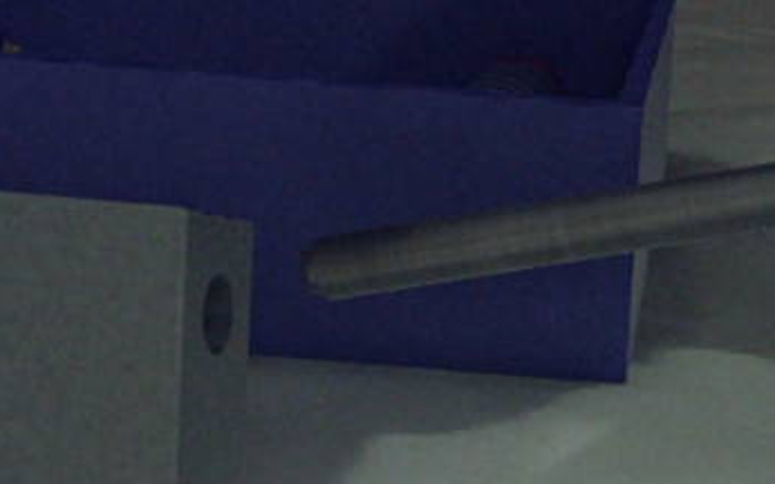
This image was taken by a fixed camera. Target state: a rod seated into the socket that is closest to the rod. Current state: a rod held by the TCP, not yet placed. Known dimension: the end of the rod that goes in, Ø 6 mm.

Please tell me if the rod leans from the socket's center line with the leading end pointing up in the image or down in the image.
down
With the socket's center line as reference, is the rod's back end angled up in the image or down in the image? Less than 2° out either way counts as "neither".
up
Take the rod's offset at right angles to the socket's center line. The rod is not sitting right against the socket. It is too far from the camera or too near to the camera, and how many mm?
Too near to the camera, by 2.4 mm.
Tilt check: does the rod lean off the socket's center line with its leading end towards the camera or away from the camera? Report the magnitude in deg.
4° away
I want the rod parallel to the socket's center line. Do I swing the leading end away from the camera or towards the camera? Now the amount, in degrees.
4° towards
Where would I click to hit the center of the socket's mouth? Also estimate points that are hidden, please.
x=218, y=314
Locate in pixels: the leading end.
x=306, y=271
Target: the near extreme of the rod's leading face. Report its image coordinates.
x=295, y=270
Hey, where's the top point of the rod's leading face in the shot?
x=301, y=244
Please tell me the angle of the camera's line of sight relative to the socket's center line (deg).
69
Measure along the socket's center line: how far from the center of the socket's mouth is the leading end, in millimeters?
9.3 mm
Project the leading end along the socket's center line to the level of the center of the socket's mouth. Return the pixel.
x=211, y=263
